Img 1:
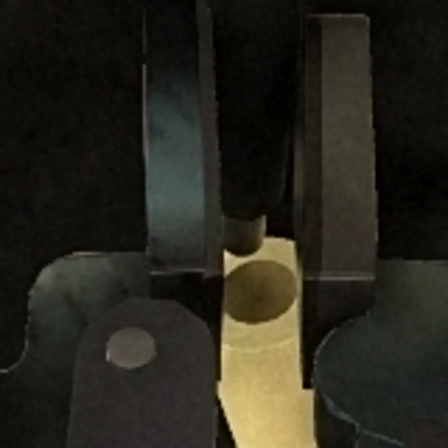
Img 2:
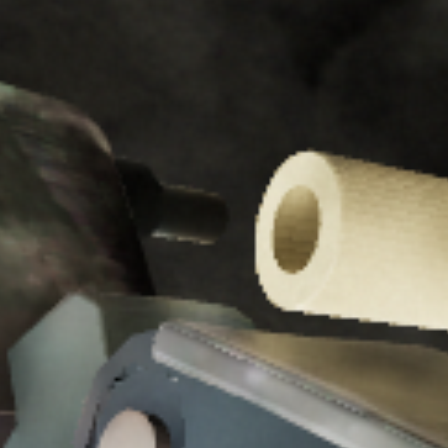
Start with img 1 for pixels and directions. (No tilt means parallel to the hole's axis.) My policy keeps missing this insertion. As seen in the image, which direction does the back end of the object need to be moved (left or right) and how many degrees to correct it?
Left, 9 degrees
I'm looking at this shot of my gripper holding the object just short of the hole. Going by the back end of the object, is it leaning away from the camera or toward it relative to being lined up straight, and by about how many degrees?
Toward the camera, 14°
